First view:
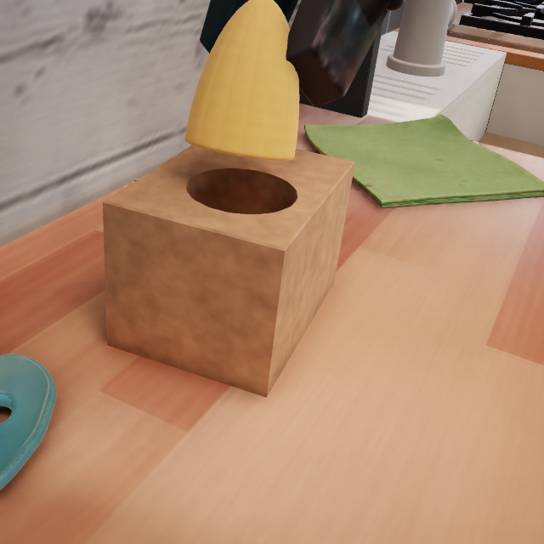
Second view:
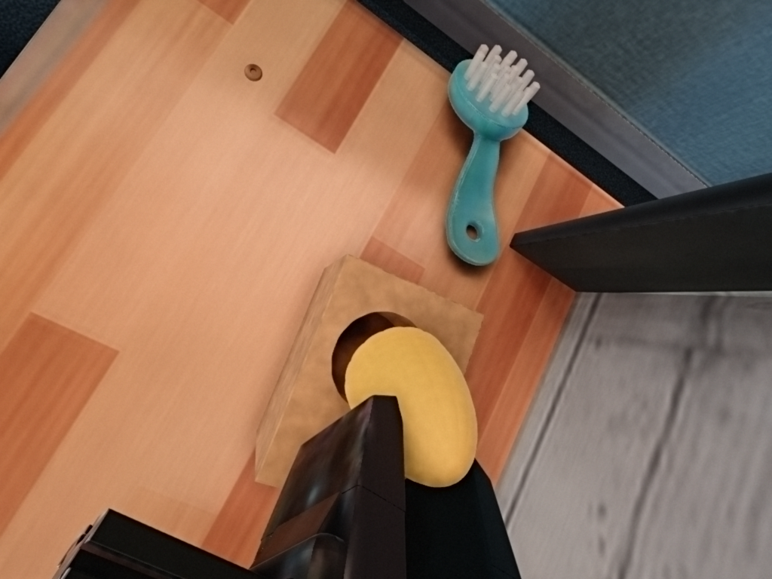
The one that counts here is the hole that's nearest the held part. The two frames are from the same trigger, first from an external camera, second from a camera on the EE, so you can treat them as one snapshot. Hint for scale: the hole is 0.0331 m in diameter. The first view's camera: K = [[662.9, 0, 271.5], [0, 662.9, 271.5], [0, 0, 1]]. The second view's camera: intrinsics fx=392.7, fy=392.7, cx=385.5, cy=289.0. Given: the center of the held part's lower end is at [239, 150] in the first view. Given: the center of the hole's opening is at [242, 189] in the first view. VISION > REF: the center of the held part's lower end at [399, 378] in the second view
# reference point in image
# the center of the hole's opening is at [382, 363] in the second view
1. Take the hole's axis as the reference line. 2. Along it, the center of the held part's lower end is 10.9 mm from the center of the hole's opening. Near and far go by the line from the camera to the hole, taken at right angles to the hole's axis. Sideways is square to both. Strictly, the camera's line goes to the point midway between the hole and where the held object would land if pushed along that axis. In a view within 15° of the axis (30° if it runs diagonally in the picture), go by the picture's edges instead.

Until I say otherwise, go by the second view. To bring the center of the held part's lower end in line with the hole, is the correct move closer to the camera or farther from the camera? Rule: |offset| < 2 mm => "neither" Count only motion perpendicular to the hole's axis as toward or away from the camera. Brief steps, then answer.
The second view: leading end at [399, 378], hole at [382, 363]
The first view: leading end at [239, 150], hole at [242, 189]
Let g be the gap along the axis, d the offset away from the second view's camera, and s the offset downward in the second view
s ≈ 2.1 mm
In the second view it looks 6.4 mm out along the axis: 0.32 g + 0.95 d - 0.02 s = 6.4
In the first view it looks 11.3 mm out along the axis: 0.92 g + 0.17 d + 0.36 s = 11.3
Solving: g = 10.9 mm, d = 3.1 mm
Answer: closer
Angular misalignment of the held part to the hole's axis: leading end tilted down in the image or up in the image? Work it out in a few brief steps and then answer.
Leading end at [399, 378]
30 mm back along its center line: [432, 435]
If it were straight, that would be at [443, 401]
The difference has a component of 36.0 px down in the image
At about 4.58 px/mm, that's 36.0 / 4.58 = 7.9 mm
Its tail end leans asin(7.9 / 30) = 15° that way, so its leading end points up in the image
Answer: up
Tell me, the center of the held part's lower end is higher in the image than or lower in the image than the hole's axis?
lower
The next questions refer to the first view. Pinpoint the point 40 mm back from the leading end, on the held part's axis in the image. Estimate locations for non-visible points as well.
[261, 7]
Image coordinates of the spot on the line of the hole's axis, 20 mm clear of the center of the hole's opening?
[247, 124]
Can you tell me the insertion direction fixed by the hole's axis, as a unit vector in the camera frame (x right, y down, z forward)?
[-0.10, 0.86, 0.50]
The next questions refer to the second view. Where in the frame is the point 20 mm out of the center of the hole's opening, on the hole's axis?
[404, 372]
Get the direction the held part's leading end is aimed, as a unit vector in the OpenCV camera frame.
[-0.22, -0.21, 0.95]
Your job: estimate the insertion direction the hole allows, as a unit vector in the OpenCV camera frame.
[-0.30, 0.05, 0.95]
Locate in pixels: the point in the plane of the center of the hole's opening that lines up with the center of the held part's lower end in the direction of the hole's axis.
[387, 372]
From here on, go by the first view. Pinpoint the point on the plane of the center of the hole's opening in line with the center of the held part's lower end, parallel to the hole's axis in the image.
[236, 184]
